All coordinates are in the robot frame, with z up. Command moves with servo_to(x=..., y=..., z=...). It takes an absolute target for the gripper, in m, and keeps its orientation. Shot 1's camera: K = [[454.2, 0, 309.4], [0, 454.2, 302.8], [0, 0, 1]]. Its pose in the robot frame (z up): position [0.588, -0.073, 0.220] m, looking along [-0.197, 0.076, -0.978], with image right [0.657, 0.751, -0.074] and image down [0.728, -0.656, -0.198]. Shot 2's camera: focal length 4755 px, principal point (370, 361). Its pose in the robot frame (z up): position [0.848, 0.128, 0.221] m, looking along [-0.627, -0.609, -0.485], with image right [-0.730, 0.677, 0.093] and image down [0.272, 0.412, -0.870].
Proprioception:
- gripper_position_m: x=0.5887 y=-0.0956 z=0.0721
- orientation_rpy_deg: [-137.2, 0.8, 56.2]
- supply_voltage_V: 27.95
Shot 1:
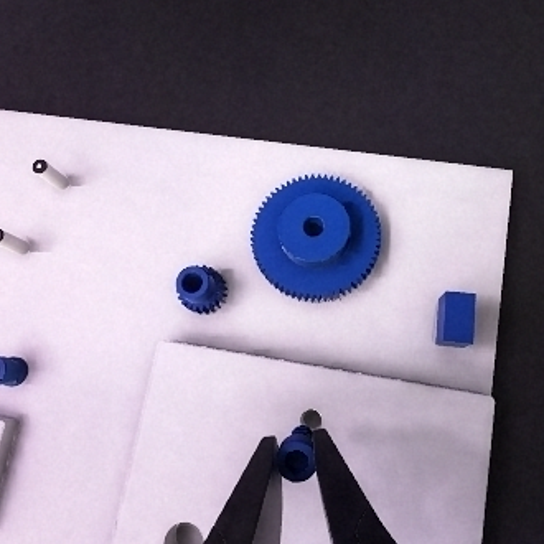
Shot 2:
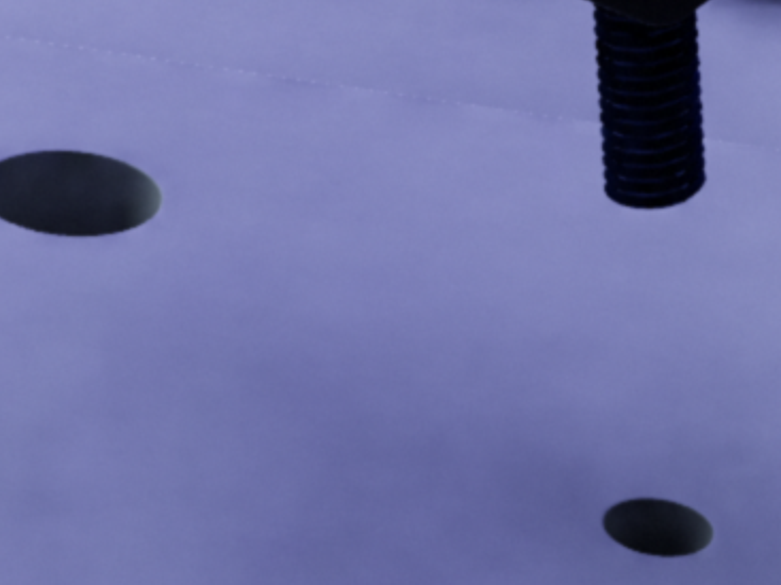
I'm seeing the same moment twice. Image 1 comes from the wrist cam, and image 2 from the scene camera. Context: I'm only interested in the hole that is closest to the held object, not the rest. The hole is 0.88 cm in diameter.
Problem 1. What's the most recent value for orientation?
[-137.2, 0.8, 56.2]

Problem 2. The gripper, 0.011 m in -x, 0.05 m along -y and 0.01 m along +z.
servo_to(x=0.5777, y=-0.1456, z=0.0821)

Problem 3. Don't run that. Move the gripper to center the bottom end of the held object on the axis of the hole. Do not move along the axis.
servo_to(x=0.5863, y=-0.0923, z=0.0721)
